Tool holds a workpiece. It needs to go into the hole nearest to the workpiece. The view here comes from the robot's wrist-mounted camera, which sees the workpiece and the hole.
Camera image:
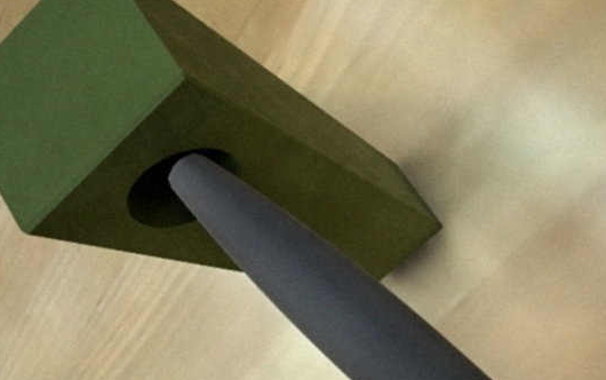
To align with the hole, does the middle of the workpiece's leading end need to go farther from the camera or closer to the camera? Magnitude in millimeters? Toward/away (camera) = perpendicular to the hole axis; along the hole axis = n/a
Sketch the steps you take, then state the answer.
Leading end at [181, 166], hole at [187, 189]
Gap along the axis ≈ 2.7 mm
Pushed straight in, it lands at [168, 147]
Its miss has a component of 46.5 px closer to the camera
Scale that way ≈ 5.9 px/mm
Offset = 46.5 / 5.9 = 7.9 mm
So: Farther, 7.9 mm

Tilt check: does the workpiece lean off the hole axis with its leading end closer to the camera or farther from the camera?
Closer

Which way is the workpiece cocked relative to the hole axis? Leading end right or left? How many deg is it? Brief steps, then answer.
Leading end at [181, 166]
20 mm back along its center line: [330, 295]
If it were straight, that would be at [282, 320]
The difference has a component of 55.6 px right
At about 10.23 px/mm, that's 55.6 / 10.23 = 5.4 mm
Its back end leans asin(5.4 / 20) = 16° that way, so its leading end points left
So: Left, 16 degrees
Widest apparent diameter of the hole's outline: 121 px
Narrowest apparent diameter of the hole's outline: 70 px
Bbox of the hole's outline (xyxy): [126, 148, 241, 227]
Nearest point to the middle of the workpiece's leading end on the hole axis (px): [198, 207]
